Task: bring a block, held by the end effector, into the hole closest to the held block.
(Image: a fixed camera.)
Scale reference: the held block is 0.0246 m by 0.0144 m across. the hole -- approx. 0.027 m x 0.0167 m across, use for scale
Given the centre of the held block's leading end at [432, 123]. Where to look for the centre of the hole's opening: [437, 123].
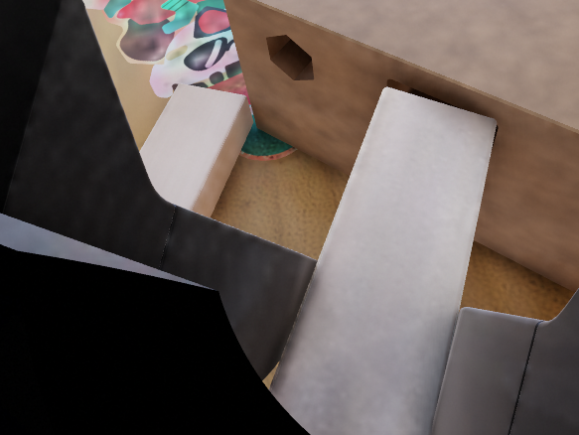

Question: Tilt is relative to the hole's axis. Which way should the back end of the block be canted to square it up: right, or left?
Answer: It should be canted left.

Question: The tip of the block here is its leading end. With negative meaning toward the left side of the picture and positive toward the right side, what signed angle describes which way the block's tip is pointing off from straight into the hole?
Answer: -14°

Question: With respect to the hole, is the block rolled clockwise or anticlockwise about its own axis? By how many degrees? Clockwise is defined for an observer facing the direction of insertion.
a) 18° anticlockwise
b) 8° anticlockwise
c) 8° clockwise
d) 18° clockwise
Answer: c

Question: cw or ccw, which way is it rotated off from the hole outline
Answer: cw

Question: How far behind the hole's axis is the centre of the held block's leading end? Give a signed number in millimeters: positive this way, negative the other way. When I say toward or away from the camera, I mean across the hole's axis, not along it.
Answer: -5.1

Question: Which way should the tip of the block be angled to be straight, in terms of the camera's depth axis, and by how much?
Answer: Toward the camera, 8°

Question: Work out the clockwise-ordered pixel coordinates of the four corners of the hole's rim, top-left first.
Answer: [387, 77], [499, 124], [486, 169], [385, 122]

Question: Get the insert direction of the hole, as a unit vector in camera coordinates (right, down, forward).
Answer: [0.57, -0.69, 0.44]

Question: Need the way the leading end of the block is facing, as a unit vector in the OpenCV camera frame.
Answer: [0.34, -0.74, 0.58]

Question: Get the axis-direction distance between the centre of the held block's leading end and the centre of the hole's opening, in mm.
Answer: 4.4

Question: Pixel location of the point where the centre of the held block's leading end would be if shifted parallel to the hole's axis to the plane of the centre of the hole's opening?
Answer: [441, 110]

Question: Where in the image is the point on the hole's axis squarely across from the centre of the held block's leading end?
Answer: [428, 136]
